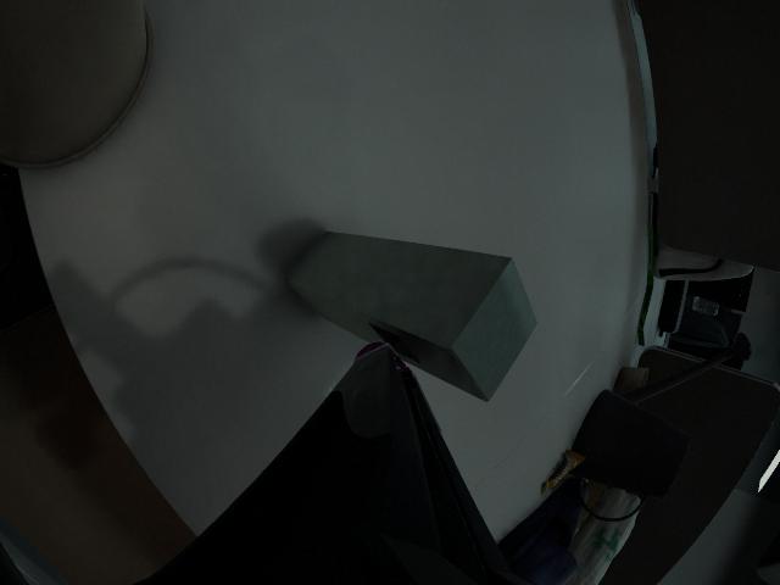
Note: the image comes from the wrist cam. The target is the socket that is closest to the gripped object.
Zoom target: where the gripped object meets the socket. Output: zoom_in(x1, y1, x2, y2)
zoom_in(330, 270, 460, 400)
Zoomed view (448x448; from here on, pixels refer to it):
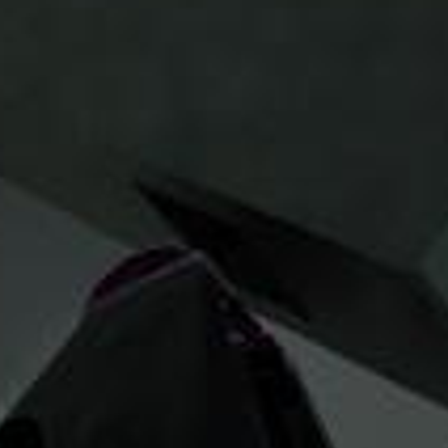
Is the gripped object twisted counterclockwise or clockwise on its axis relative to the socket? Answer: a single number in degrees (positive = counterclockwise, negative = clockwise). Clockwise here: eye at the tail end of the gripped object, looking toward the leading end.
-8
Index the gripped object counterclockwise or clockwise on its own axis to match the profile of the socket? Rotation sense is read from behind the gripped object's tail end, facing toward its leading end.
Counterclockwise
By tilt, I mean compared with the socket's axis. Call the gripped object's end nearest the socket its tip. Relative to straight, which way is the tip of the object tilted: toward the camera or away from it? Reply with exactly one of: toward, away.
toward
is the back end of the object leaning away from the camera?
yes
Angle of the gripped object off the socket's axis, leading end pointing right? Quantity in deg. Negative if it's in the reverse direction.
9
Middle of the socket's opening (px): [223, 251]
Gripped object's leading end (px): [235, 298]
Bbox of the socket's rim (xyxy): [126, 177, 320, 326]
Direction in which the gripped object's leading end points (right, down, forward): [0.74, -0.67, 0.10]
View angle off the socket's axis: 78°
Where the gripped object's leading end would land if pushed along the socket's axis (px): [253, 274]
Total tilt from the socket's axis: 14°
